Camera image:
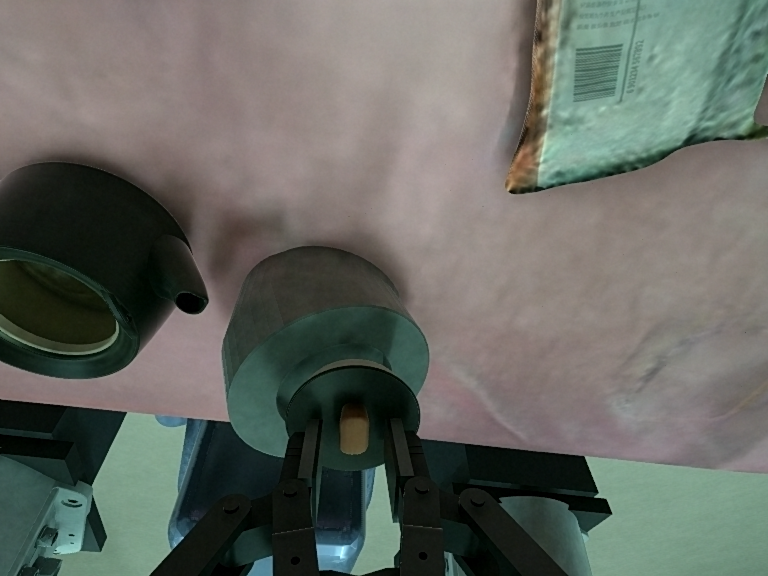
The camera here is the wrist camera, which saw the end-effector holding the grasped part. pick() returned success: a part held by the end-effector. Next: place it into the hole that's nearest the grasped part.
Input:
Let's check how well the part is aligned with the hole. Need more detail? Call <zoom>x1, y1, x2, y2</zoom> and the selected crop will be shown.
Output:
<zoom>210, 270, 440, 500</zoom>
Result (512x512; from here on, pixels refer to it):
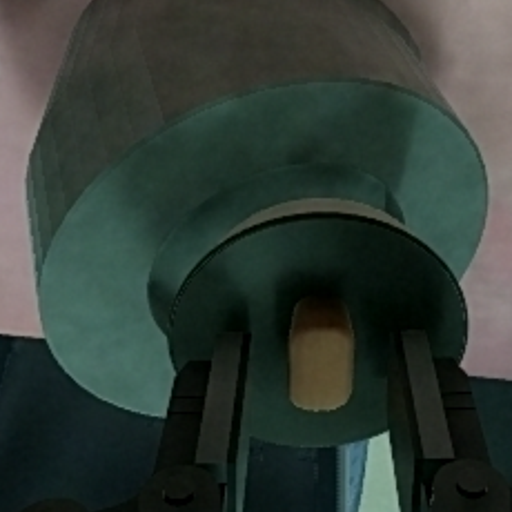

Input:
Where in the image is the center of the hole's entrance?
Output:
[282, 266]

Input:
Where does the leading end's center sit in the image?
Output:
[318, 294]

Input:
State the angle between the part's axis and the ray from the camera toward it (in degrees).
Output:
40 deg

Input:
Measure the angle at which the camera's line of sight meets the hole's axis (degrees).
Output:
49 deg

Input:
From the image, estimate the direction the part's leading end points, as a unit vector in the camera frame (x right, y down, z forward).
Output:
[-0.08, -0.43, 0.90]

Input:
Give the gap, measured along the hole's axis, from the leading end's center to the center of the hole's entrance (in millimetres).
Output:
17 mm

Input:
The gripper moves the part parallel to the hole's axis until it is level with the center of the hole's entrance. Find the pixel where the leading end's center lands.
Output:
[295, 237]

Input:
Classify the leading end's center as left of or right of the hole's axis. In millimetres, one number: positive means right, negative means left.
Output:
5

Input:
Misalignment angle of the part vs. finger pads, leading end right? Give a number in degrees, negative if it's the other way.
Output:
0

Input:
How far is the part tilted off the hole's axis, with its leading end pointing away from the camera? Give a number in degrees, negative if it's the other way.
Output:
13

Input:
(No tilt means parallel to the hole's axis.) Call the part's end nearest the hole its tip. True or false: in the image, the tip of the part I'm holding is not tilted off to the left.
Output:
True

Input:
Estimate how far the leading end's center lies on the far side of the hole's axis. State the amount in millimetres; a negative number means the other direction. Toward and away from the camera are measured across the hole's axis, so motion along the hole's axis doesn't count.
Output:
-7
